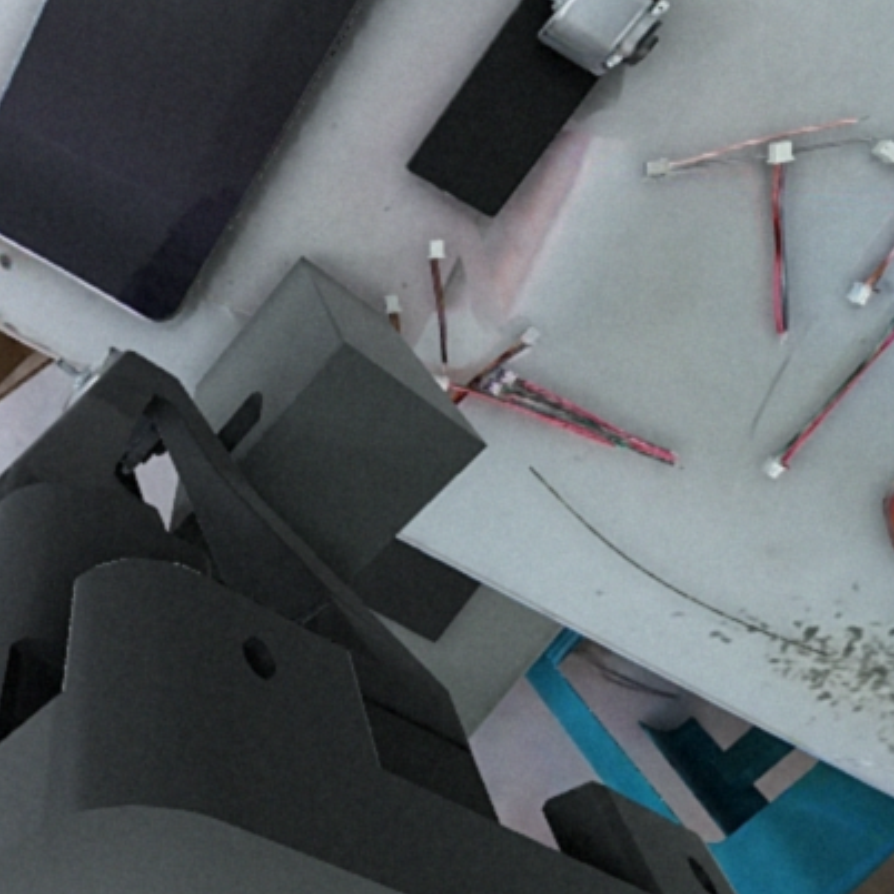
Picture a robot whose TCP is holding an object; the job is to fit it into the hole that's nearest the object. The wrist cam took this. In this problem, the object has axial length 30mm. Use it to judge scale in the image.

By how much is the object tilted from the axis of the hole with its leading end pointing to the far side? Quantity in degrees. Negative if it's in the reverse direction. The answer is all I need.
+7

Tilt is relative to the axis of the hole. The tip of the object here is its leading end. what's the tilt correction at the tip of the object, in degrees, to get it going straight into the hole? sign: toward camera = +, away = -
+7°

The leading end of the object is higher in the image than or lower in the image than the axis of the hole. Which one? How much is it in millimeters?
9.3 mm lower

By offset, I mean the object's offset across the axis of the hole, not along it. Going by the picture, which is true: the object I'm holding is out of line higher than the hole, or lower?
lower
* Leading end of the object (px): (169,441)
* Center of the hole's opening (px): (230,434)
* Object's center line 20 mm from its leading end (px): (96,388)
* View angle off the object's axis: 73°
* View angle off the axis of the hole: 76°
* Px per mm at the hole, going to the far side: 1.2
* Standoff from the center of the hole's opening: 10.2 mm
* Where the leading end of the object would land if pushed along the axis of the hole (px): (206,468)
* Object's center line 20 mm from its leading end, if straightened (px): (95,387)
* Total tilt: 7°
